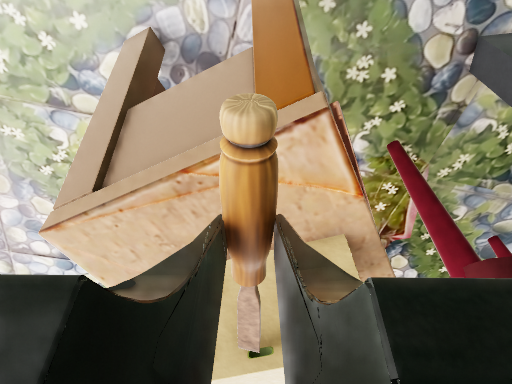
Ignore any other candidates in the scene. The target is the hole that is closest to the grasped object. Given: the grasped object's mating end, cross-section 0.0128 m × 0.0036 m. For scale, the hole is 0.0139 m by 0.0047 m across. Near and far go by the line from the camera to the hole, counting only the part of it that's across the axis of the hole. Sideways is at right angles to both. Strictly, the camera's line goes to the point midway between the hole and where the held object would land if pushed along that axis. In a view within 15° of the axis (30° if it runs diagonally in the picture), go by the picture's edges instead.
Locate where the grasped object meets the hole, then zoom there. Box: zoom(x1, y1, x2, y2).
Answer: zoom(190, 284, 290, 384)
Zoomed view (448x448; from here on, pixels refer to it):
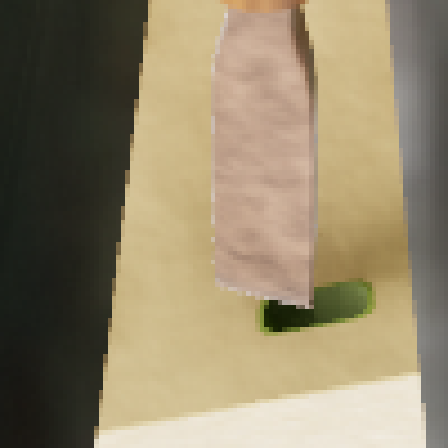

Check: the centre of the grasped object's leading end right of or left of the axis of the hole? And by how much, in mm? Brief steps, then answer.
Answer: Leading end at [264, 295], hole at [315, 306]
Gap along the axis ≈ 4.2 mm
Pushed straight in, it lands at [272, 310]
Its miss has a component of 39.5 px left
Scale that way ≈ 7.84 px/mm
Offset = 39.5 / 7.84 = 5.0 mm
Final answer: 5.0 mm left

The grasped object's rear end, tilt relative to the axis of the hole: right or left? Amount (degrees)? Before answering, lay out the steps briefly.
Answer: Leading end at [264, 295]
50 mm back along its center line: [265, 74]
If it were straight, that would be at [143, 86]
The difference has a component of 112.5 px right
At about 9.27 px/mm, that's 112.5 / 9.27 = 12.1 mm
Its rear end leans asin(12.1 / 50) = 14° that way, so its leading end points left
Final answer: 14° right

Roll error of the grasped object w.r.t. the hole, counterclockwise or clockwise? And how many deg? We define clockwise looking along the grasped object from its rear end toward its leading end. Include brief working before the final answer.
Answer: Across its leading end, its midline runs from [216, 284] to [312, 307]
Matched to the hole, that would run from [215, 298] to [313, 293]
So it's rolled about 17° clockwise
Final answer: 17° clockwise

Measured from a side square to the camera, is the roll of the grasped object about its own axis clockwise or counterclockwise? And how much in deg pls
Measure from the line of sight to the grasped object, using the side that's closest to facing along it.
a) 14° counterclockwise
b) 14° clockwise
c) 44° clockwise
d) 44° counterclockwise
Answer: b

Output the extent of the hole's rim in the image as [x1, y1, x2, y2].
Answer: [264, 283, 367, 331]

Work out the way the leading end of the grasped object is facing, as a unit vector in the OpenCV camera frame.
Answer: [-0.02, 0.77, 0.64]

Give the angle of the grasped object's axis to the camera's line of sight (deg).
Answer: 27
